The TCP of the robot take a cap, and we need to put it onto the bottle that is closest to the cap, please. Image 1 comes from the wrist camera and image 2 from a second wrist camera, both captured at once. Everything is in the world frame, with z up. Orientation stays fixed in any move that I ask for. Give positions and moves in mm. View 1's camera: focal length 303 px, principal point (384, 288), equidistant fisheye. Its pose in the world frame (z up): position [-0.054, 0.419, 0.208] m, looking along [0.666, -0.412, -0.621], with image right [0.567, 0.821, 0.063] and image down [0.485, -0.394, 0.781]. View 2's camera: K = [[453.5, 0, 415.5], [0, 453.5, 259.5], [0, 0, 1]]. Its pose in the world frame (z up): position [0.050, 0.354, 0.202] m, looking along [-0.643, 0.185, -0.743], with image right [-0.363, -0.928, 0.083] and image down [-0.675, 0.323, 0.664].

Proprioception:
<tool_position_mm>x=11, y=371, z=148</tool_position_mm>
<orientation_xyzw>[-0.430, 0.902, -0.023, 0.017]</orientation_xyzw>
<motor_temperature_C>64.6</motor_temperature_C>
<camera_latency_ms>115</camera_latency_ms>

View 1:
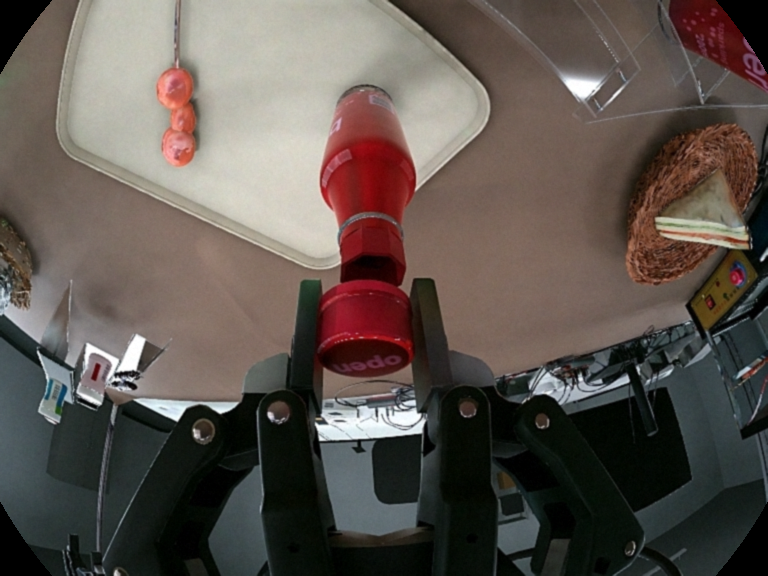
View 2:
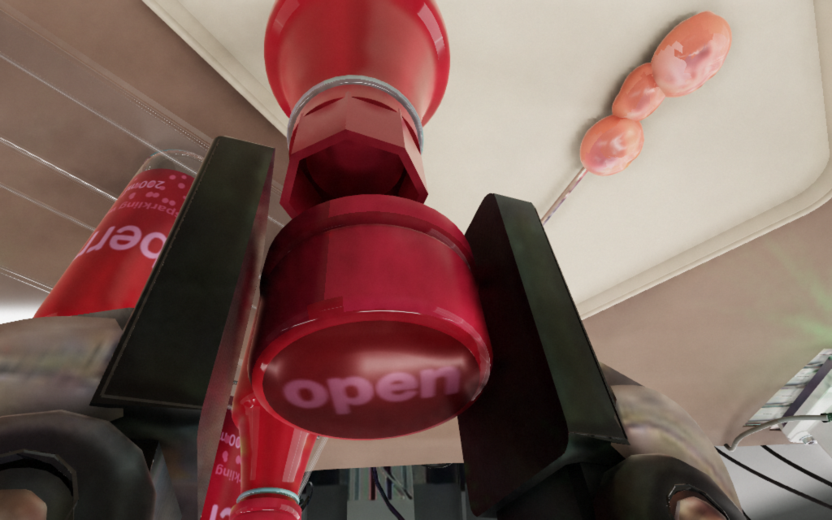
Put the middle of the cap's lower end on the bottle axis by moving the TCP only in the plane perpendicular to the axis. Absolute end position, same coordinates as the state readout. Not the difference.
x=15, y=372, z=148
